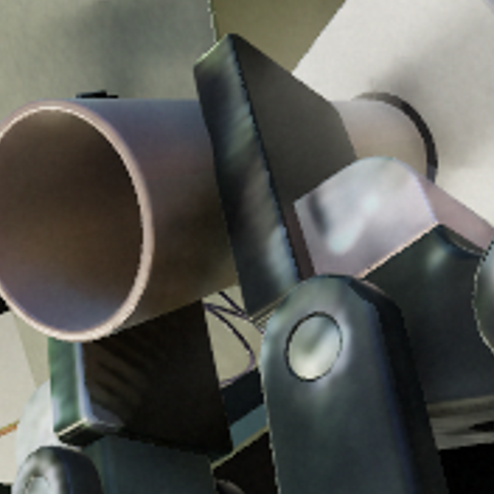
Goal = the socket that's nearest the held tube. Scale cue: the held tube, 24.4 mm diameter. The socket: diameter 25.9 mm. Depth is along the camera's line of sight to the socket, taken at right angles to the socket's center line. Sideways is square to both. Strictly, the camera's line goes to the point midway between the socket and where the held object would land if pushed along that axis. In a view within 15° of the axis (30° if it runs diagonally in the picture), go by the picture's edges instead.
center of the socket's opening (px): (382, 153)
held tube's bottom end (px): (368, 161)
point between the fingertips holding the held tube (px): (188, 150)
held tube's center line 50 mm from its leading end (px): (245, 186)
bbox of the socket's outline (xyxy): [332, 91, 437, 212]
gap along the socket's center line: 4.9 mm
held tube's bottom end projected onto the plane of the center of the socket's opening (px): (381, 154)
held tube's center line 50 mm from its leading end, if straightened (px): (177, 251)
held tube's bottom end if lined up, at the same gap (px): (368, 160)

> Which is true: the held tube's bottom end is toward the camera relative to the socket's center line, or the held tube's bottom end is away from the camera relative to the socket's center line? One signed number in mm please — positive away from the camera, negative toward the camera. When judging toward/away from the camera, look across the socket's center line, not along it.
0.3

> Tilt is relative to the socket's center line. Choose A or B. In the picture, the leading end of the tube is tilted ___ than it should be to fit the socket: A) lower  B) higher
A

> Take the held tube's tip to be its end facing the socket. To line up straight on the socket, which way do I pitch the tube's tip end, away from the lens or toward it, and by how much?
Toward the lens, 20°

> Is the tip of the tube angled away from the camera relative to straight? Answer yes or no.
yes
